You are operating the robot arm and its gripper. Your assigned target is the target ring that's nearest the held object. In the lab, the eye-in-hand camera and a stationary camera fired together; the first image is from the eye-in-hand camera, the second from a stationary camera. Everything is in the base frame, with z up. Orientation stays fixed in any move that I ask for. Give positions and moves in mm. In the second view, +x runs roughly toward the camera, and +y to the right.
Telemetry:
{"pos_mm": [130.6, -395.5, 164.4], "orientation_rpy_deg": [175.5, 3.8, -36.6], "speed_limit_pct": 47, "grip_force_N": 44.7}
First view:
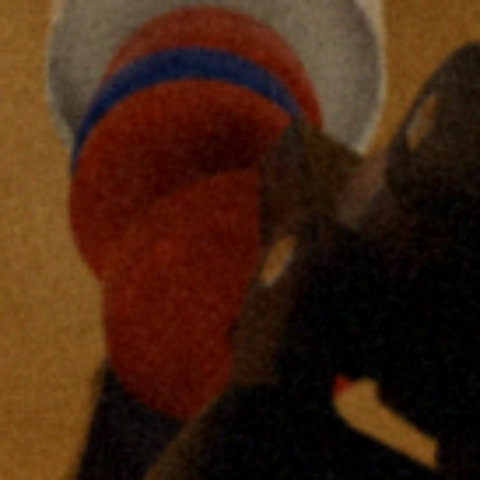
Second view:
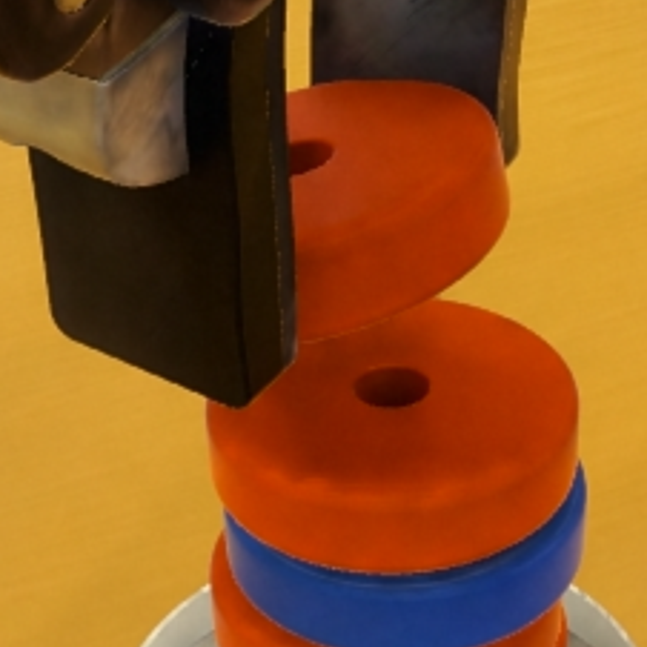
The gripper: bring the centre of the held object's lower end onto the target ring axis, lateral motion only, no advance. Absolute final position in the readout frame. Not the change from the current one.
[130.9, -389.1, 164.4]
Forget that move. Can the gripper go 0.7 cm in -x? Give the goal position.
[123.6, -395.5, 164.4]
